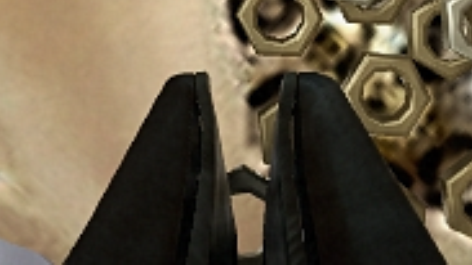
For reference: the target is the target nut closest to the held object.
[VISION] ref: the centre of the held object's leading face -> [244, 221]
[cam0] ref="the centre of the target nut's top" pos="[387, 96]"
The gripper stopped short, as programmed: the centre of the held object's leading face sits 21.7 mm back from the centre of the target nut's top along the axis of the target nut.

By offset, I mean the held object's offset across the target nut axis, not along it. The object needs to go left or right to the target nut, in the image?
Right
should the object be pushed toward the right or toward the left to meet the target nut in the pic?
toward the right
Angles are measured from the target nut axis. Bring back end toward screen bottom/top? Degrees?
Toward screen bottom, 8°
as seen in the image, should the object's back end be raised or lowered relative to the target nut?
it should be lowered.
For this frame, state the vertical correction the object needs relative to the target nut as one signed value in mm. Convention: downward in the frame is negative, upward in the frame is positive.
+7.4 mm
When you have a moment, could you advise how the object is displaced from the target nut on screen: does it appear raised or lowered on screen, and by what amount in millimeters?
Lowered, 7.4 mm
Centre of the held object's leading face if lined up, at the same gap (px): [422, 128]
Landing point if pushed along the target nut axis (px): [240, 173]
